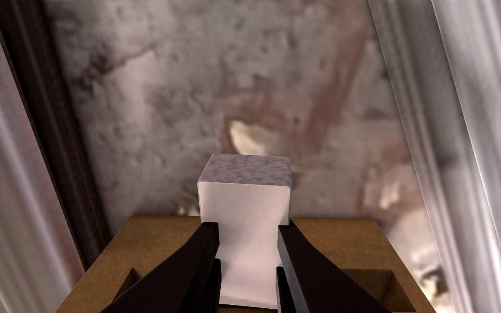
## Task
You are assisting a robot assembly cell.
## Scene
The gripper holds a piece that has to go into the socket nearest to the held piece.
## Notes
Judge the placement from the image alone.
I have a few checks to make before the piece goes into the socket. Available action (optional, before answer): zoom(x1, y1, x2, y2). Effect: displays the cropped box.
zoom(70, 73, 310, 313)
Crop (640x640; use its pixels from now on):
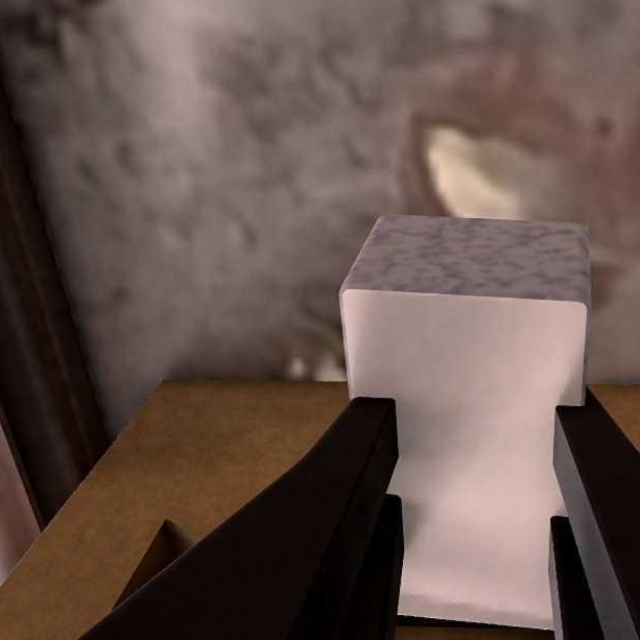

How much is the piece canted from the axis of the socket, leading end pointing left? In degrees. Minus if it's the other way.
0

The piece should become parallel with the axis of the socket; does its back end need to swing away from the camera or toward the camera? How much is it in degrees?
away, 6°

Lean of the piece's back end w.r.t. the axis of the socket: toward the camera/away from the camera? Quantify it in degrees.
toward, 6°

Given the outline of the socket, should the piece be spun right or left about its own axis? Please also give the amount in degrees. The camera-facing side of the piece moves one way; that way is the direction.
right, 4°

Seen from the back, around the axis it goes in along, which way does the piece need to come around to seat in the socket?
Counterclockwise

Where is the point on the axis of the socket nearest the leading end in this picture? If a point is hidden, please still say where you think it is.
[474, 542]

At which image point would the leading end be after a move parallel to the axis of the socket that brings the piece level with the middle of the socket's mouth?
[476, 593]

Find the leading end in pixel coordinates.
[476, 567]

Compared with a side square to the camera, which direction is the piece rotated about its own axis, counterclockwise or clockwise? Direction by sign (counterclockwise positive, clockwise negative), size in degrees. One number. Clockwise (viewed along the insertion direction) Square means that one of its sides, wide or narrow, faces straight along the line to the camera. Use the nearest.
-7

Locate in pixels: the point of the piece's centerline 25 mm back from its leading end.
[475, 448]

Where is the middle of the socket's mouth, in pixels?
[475, 568]

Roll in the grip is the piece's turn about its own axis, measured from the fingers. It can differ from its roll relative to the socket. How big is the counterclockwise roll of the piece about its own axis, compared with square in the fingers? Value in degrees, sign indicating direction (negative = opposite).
-6

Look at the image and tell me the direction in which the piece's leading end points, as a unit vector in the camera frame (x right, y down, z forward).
[0.00, 0.90, 0.44]

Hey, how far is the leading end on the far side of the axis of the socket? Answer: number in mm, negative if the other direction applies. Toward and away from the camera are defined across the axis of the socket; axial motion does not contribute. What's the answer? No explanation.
-5.4

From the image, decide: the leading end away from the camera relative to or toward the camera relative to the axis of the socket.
toward
